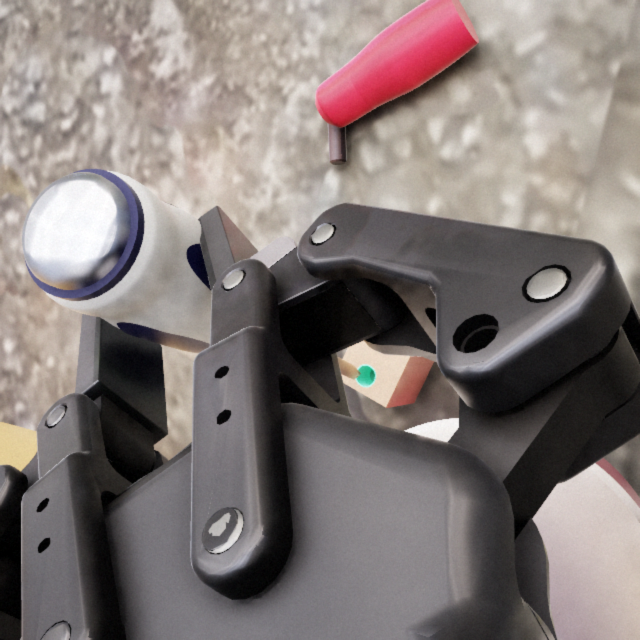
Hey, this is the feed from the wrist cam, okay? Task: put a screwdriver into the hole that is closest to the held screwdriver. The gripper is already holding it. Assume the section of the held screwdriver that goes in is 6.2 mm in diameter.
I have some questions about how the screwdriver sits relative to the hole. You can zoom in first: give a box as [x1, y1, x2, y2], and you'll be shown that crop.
[310, 320, 410, 420]
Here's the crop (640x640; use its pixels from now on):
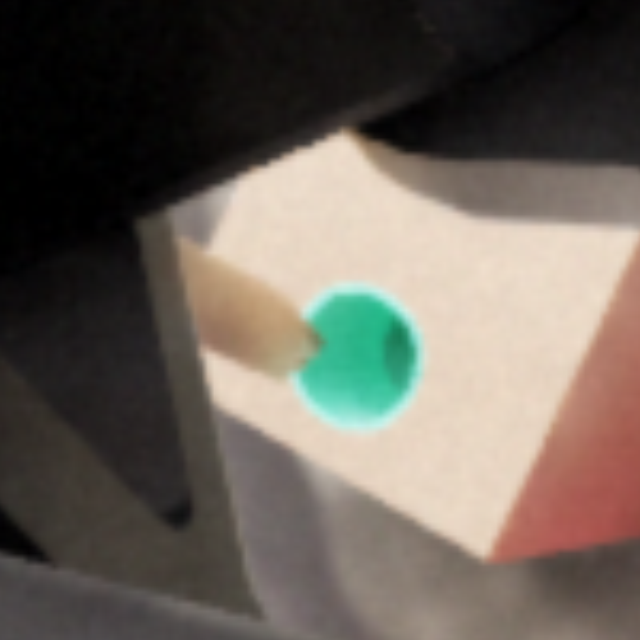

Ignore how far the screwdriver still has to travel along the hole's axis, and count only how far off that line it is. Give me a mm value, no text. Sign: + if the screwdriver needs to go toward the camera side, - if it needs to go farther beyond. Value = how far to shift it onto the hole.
0.9

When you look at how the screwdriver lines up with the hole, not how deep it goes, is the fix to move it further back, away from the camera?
No

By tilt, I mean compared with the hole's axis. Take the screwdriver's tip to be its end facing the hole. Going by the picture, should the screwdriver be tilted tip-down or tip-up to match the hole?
tip-up

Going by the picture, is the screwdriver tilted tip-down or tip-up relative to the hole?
tip-down

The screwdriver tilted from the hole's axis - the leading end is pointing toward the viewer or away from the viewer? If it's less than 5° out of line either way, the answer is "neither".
away

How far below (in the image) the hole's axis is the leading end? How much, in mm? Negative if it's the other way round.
-0.6

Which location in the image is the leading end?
(308, 353)

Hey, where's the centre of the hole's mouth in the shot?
(356, 357)

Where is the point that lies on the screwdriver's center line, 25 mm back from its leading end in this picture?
(212, 303)

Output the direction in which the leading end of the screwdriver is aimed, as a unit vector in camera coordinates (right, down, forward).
[0.32, 0.21, 0.92]

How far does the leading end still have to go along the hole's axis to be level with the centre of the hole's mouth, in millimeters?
7.0 mm

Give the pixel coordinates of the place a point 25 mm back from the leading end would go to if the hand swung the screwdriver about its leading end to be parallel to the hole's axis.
(165, 361)

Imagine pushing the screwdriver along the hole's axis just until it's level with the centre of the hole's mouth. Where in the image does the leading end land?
(345, 350)
